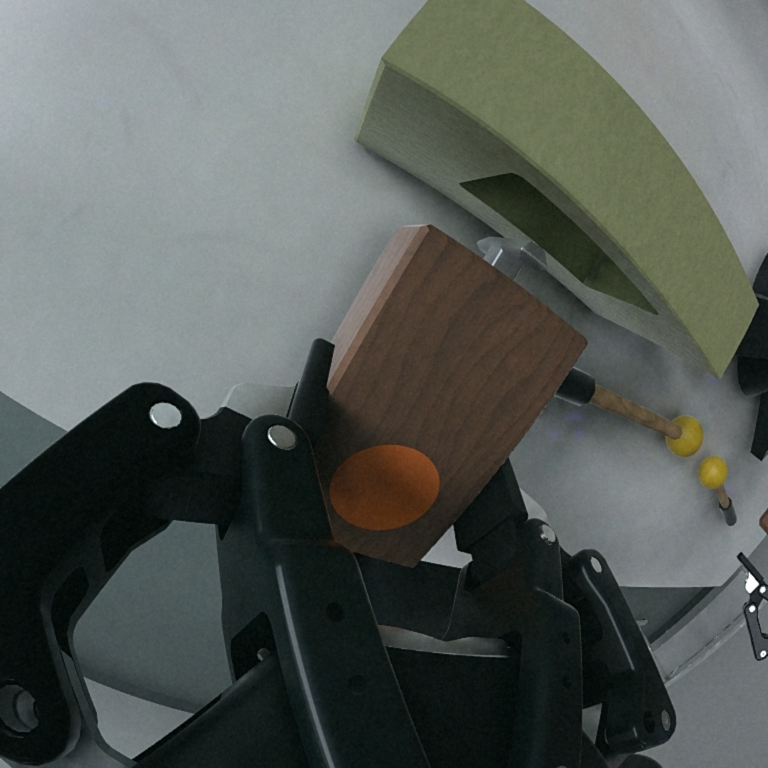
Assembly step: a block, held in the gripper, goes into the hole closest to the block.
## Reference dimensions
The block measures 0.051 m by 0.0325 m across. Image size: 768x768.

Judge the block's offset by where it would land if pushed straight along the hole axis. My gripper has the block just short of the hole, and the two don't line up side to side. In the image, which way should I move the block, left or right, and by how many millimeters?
Right, 10.2 mm
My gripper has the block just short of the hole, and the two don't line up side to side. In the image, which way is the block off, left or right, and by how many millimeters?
Left, 10.2 mm
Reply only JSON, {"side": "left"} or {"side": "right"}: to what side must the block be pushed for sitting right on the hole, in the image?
{"side": "right"}
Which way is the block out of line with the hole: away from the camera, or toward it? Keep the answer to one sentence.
It is out of line away from the camera.
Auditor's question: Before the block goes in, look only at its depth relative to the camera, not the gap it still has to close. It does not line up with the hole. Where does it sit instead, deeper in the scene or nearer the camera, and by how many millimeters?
Deeper in the scene, 3.1 mm
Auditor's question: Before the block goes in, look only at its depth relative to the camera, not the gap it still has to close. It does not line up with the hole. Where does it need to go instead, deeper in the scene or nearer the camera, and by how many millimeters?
Nearer the camera, 3.1 mm
